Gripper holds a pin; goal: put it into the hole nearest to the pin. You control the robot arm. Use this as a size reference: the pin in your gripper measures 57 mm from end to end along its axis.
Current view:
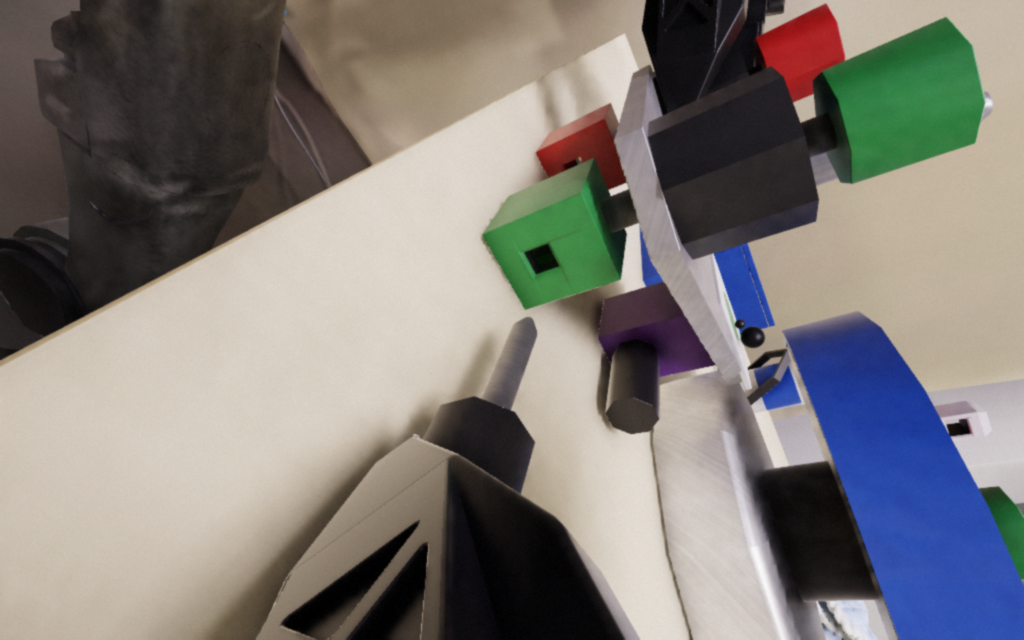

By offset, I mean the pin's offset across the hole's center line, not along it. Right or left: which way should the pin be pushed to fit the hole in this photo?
It should be pushed to the left.
